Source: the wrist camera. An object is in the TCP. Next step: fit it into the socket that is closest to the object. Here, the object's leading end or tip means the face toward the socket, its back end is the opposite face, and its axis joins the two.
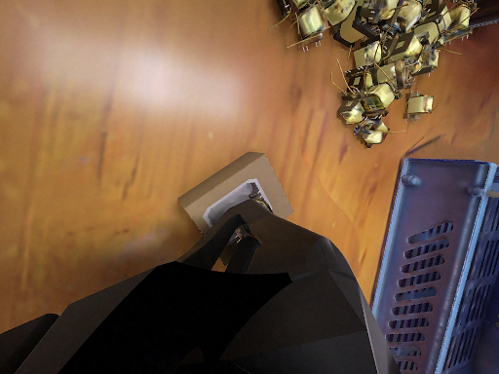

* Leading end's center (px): (247, 215)
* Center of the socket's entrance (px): (239, 212)
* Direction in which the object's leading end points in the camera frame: [-0.54, -0.07, 0.84]
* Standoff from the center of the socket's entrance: 5 mm
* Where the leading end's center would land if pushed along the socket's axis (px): (243, 212)

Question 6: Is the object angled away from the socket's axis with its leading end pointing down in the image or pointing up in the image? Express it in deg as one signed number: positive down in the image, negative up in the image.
+5

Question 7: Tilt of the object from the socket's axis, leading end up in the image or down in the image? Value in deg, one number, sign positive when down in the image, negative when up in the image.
+5

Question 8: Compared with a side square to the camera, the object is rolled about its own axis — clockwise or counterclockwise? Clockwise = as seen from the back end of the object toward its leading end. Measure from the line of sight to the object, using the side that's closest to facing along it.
Clockwise
